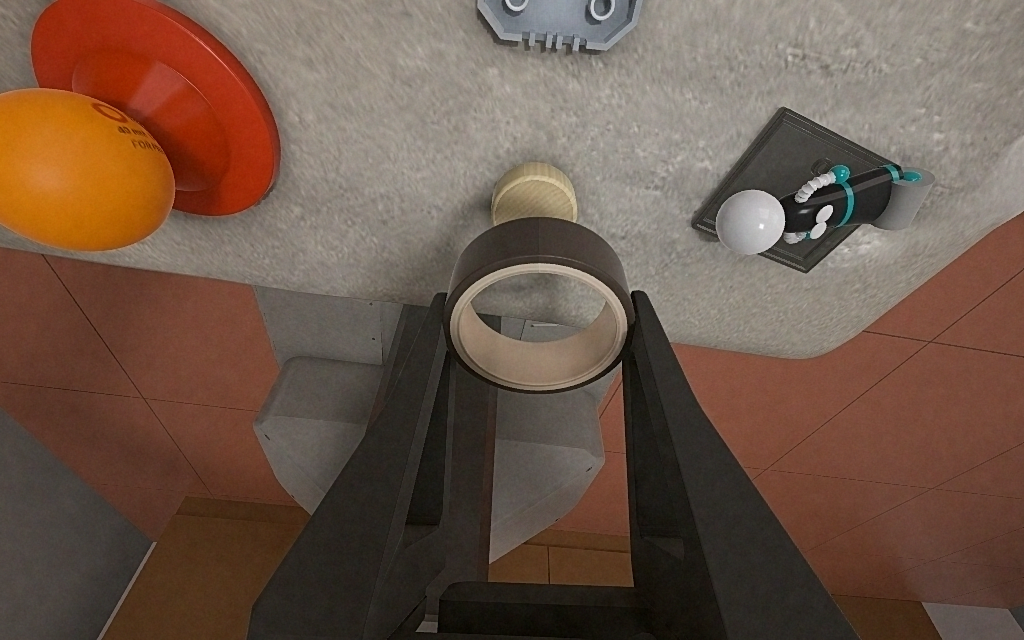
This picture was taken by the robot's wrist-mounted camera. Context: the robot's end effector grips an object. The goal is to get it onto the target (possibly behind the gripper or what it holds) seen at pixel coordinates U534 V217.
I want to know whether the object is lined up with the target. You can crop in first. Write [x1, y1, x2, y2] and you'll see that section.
[340, 70, 680, 410]
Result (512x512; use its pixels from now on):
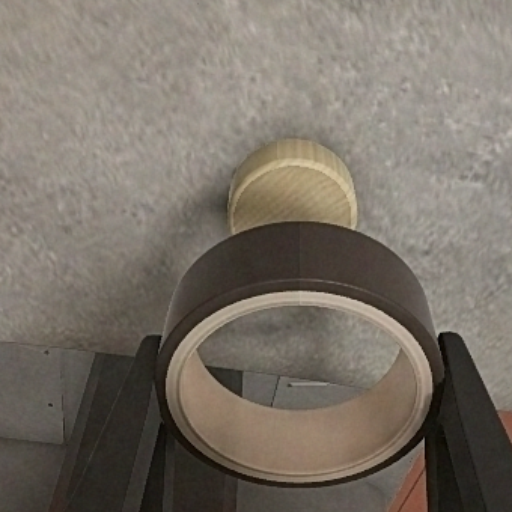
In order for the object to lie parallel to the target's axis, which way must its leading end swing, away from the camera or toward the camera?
Toward
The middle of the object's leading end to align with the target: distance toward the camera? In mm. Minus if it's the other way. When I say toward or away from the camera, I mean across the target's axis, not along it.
-4
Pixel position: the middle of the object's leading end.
(297, 336)
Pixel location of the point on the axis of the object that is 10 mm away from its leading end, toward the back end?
(297, 372)
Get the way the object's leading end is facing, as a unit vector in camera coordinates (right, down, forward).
[0.04, -0.68, 0.73]
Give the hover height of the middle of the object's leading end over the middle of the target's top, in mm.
49 mm
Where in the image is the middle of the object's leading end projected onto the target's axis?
(297, 354)
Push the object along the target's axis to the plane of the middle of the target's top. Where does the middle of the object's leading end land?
(292, 205)
